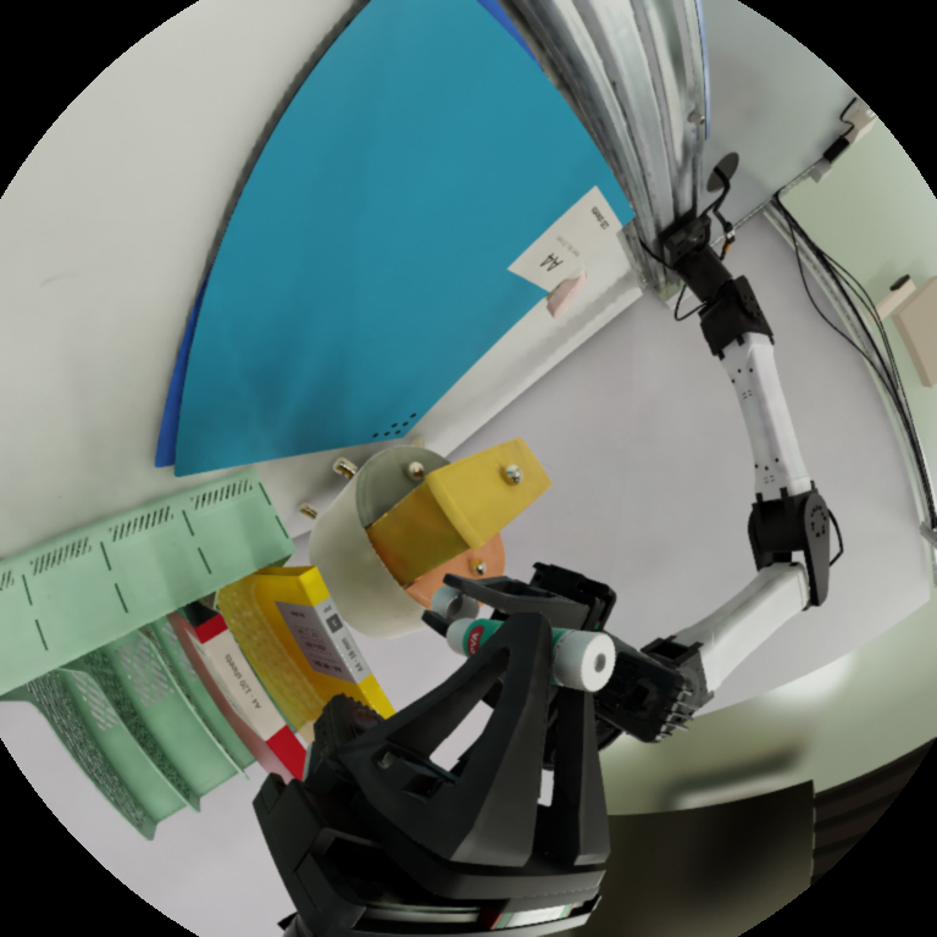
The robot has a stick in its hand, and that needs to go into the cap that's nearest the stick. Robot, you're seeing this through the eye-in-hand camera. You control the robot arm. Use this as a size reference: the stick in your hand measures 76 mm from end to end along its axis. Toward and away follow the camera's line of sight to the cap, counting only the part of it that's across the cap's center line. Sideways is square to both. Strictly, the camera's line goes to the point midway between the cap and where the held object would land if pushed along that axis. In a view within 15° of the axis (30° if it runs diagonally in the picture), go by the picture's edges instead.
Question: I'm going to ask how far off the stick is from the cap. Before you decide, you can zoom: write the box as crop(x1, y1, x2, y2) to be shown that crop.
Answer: crop(360, 560, 500, 700)
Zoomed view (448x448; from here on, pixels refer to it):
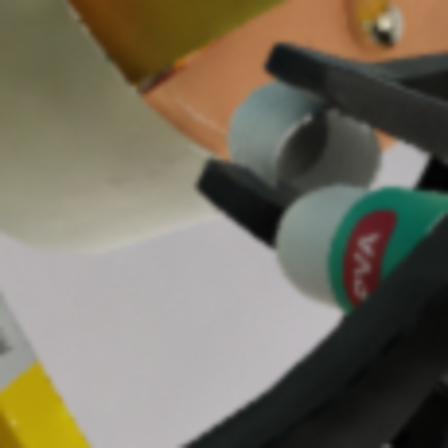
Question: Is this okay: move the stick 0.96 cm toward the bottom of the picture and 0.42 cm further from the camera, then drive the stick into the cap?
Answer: No. That move goes the wrong way. Tilt the stick's back end 15° toward the bottom of the picture, pivoting on its leading end. Shift the stick 0.96 cm toward the top of the picture and 0.42 cm further from the camera. Then guide it straight in.
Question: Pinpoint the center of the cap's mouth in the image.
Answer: [326, 167]
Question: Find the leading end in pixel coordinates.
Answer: [319, 241]
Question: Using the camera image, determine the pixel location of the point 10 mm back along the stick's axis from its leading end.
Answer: [360, 251]
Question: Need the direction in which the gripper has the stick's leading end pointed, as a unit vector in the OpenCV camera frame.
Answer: [-0.58, 0.22, 0.78]
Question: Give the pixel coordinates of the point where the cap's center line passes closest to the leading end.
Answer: [380, 204]
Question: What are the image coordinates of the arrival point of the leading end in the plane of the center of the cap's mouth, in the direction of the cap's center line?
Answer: [270, 199]
